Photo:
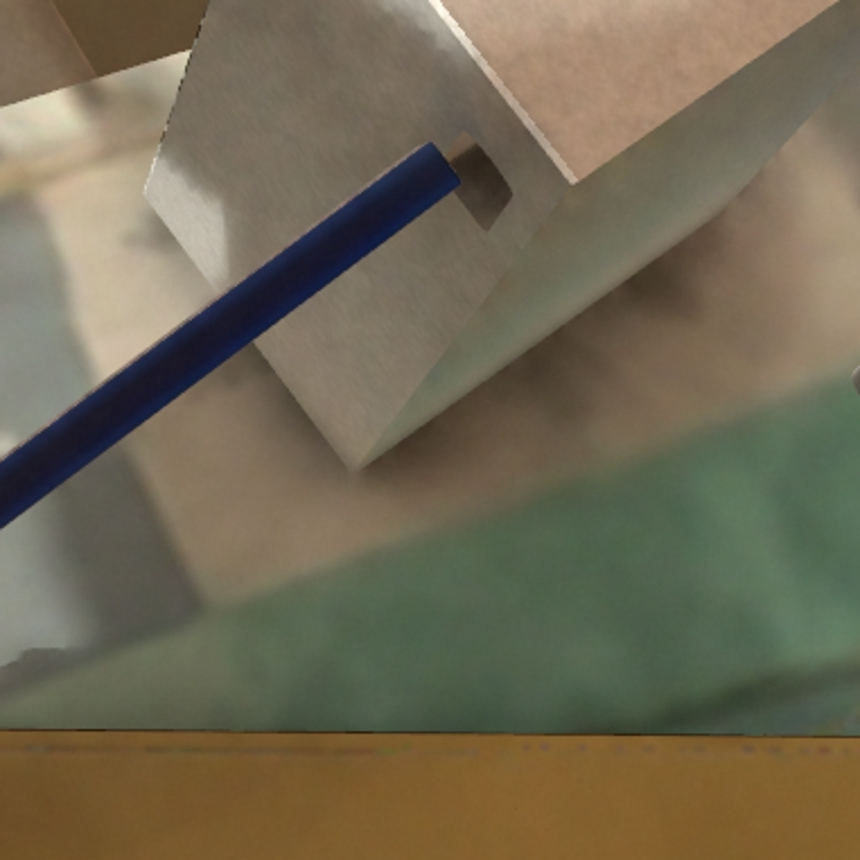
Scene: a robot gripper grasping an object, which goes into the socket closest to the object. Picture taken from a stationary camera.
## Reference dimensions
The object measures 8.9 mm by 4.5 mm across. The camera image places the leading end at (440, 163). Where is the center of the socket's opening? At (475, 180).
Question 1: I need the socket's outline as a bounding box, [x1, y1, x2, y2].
[437, 125, 516, 234]

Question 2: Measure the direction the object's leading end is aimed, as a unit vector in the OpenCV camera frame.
[0.80, -0.60, 0.09]

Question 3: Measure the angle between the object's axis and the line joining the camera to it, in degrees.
82°

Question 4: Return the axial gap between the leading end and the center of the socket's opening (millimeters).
3.1 mm

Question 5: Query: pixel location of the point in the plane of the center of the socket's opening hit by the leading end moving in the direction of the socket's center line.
(469, 144)

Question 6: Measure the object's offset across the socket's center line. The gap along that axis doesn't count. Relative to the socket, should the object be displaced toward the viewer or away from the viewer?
Away from the viewer

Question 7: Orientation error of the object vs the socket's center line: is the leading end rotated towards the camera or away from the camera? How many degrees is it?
Towards, 13°

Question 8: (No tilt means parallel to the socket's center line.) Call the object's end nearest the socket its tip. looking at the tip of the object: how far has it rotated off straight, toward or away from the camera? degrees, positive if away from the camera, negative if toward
-13°

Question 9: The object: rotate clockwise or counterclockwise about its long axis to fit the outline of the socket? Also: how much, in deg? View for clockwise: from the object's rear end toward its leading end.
Counterclockwise, 11°

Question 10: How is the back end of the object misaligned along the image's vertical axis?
Tilted down
